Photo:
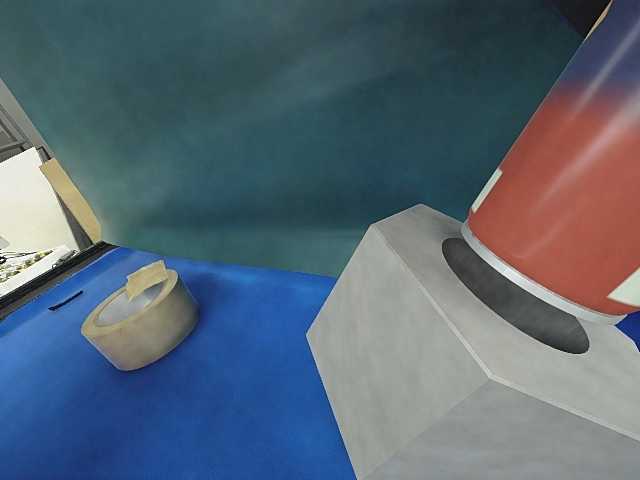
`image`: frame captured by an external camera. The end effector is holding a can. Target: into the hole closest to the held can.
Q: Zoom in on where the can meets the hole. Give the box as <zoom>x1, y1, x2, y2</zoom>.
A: <zoom>280, 90, 640, 450</zoom>
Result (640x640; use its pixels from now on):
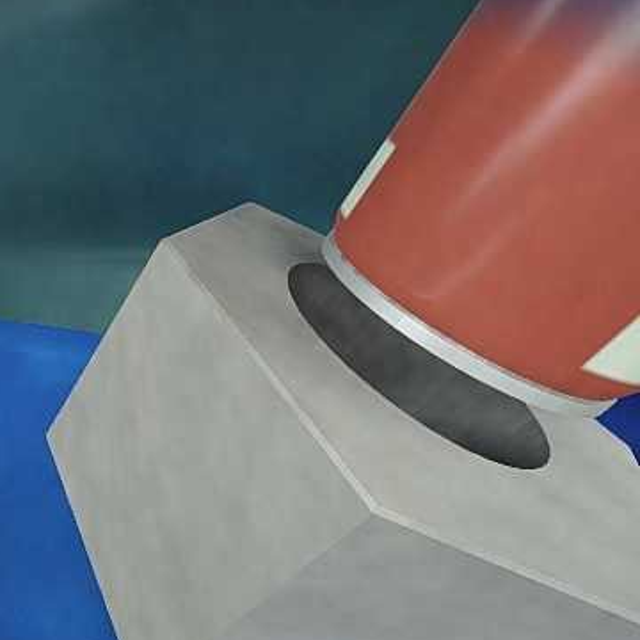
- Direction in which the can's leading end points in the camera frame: [-0.33, 0.81, 0.49]
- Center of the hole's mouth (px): (408, 347)
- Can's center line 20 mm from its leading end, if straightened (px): (537, 224)
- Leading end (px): (448, 310)
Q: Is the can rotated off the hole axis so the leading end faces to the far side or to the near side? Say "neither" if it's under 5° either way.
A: neither
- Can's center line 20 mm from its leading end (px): (529, 220)
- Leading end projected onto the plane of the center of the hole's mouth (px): (409, 348)
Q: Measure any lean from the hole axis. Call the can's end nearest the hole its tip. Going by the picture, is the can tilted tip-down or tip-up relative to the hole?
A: tip-down
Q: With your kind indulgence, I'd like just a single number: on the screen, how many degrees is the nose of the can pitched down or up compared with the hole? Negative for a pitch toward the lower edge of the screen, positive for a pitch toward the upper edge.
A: -3.5°
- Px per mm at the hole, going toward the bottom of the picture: 5.8
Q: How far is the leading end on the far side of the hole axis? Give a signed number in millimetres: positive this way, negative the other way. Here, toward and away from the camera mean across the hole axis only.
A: -0.2
